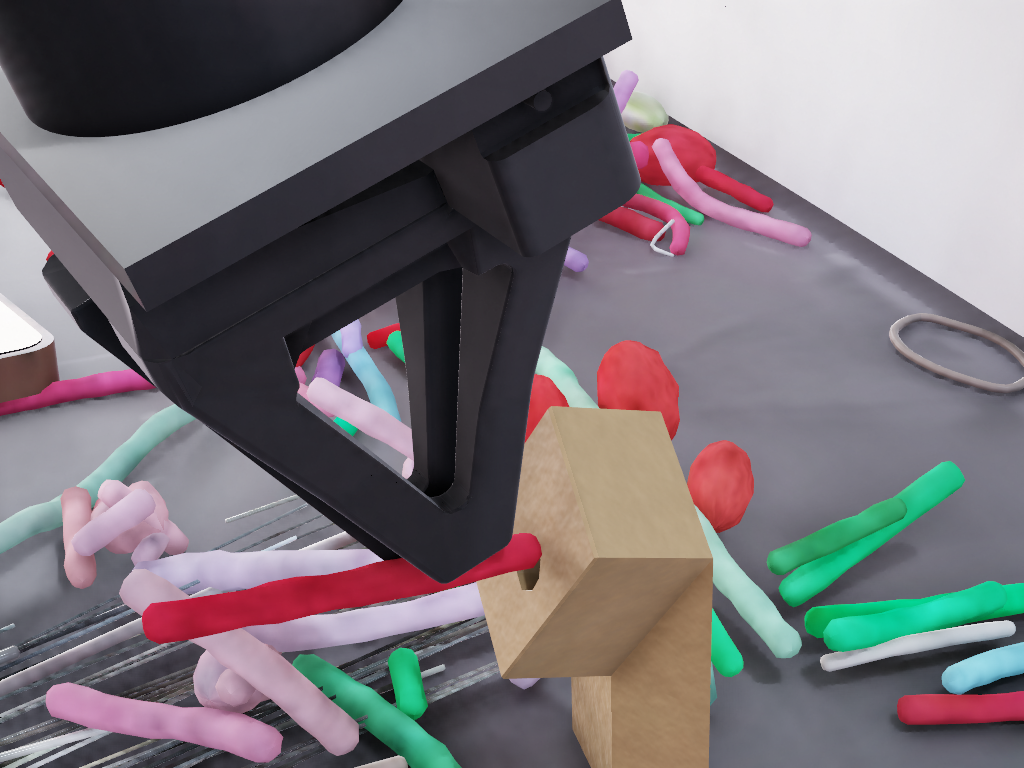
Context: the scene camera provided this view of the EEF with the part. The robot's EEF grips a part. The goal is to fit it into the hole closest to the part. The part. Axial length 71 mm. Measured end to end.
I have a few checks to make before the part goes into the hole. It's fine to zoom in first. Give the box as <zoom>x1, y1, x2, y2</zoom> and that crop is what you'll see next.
<zoom>410, 440, 670, 700</zoom>
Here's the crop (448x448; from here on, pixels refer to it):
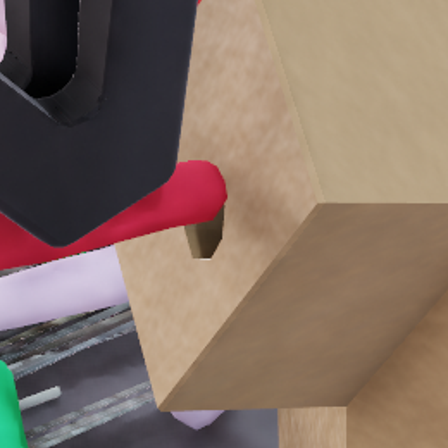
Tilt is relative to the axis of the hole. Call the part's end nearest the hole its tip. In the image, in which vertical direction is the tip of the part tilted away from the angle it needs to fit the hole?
Up
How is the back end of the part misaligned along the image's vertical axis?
Tilted down
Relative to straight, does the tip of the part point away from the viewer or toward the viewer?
away
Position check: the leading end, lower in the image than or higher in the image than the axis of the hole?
Higher
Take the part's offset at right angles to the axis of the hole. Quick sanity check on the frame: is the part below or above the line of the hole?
Above
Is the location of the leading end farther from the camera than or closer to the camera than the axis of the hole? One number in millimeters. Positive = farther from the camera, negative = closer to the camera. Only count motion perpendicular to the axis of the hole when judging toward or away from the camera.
-7
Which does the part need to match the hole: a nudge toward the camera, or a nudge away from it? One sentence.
It needs a nudge away from the camera.
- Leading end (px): (218, 186)
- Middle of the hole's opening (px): (203, 215)
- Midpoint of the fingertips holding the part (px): (83, 203)
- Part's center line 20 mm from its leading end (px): (44, 220)
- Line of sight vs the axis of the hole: 62 deg
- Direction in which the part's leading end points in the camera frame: [0.85, -0.12, 0.52]
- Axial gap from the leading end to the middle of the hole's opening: 2 mm
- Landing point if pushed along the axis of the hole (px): (235, 186)
